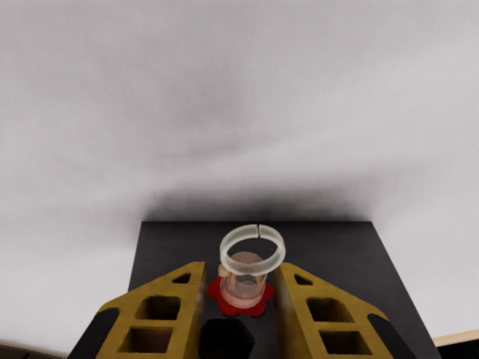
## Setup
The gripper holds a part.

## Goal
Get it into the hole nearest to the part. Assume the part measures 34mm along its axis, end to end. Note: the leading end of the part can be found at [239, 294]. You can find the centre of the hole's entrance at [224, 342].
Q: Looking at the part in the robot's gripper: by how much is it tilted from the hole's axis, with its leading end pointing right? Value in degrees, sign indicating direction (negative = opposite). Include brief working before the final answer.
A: Leading end at [239, 294]
30 mm back along its center line: [256, 238]
If it were straight, that would be at [248, 243]
The difference has a component of 7.1 px right
At about 3.25 px/mm, that's 7.1 / 3.25 = 2.2 mm
Its tail end leans asin(2.2 / 30) = 4° that way, so its leading end points left
Answer: -4
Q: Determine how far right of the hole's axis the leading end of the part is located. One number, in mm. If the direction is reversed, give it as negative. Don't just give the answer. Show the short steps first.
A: Leading end at [239, 294], hole at [224, 342]
Gap along the axis ≈ 27.6 mm
Pushed straight in, it lands at [233, 327]
Its miss has a component of 7.2 px right
Scale that way ≈ 2.4 px/mm
Offset = 7.2 / 2.4 = 3.0 mm
Answer: 3.0
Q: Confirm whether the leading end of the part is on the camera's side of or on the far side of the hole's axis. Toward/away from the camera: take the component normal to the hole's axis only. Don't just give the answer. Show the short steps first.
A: Leading end at [239, 294], hole at [224, 342]
Gap along the axis ≈ 27.6 mm
Pushed straight in, it lands at [233, 327]
Its miss has a component of 16.4 px away from the camera
Scale that way ≈ 2.46 px/mm
Offset = 16.4 / 2.46 = 6.7 mm
Answer: far side
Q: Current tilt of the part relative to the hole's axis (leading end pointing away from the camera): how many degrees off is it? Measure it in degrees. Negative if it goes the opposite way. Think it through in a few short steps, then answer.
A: Leading end at [239, 294]
30 mm back along its center line: [256, 238]
If it were straight, that would be at [248, 243]
The difference has a component of 7.1 px away from the camera
At about 2.58 px/mm, that's 7.1 / 2.58 = 2.8 mm
Its tail end leans asin(2.8 / 30) = 5° that way, so its leading end points towards the camera
Answer: -5
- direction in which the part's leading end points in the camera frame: [-0.17, 0.79, 0.58]
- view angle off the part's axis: 35°
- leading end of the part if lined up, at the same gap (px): [228, 310]
